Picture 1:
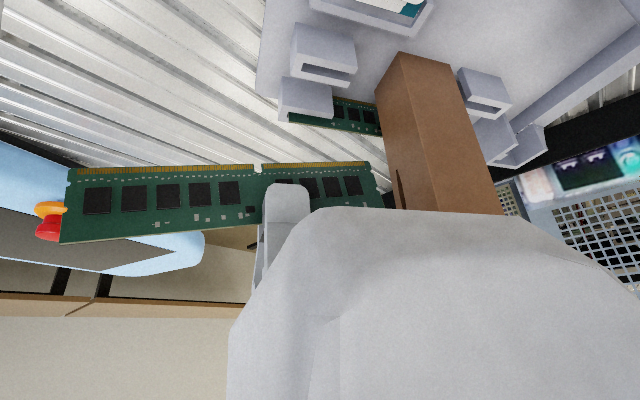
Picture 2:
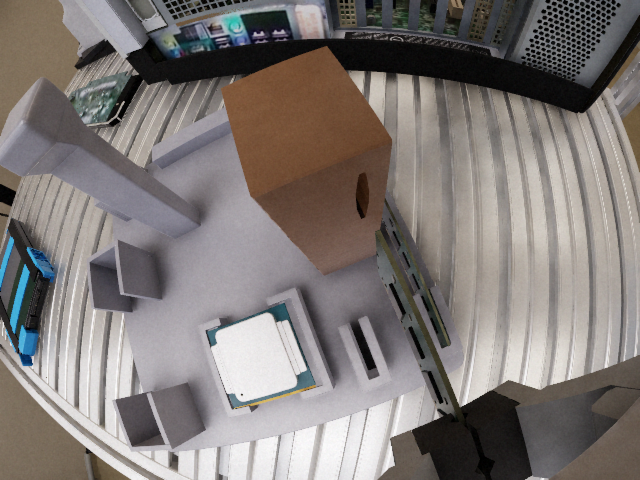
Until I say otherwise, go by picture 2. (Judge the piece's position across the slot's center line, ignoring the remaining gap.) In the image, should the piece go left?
No
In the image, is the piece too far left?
Yes
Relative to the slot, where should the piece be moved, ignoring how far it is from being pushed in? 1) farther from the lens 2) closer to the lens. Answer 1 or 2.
2
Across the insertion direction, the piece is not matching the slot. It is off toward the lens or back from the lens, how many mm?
Back from the lens, 2 mm.
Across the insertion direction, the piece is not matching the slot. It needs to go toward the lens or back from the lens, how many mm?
Toward the lens, 2 mm.
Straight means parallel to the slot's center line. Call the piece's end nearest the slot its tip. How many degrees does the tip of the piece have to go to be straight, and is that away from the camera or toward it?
9°, toward the camera
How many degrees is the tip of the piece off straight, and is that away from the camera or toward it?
9°, away from the camera
